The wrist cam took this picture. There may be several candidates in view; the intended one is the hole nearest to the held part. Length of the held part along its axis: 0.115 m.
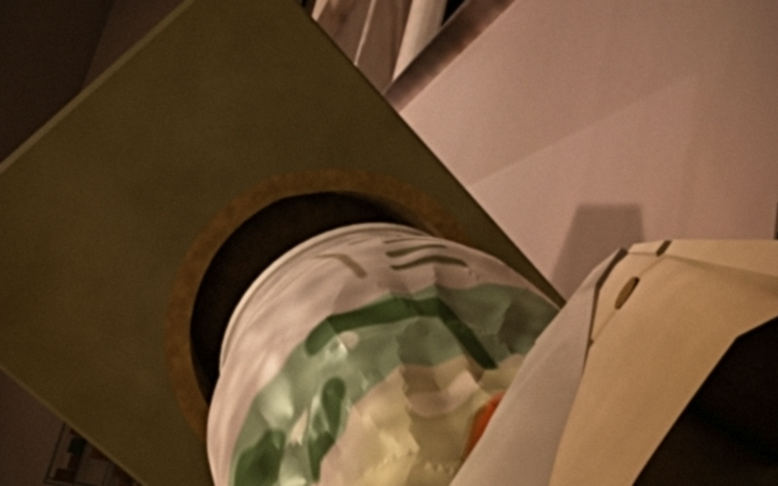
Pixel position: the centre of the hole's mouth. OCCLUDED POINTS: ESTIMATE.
[340, 331]
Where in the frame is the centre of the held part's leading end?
[357, 348]
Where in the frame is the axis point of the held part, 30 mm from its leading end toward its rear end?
[418, 442]
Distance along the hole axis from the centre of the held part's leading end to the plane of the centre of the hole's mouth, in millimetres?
18.8 mm
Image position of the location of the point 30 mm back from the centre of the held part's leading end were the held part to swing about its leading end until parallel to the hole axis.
[400, 387]
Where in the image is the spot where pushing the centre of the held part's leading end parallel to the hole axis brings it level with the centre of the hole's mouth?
[338, 331]
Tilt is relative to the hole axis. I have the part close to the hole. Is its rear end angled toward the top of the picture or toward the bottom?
Bottom
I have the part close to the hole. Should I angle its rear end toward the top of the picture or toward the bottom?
Top
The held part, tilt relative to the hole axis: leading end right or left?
left
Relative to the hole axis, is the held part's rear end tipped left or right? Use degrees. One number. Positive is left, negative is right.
-7
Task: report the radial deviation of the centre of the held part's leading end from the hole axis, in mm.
0.4 mm
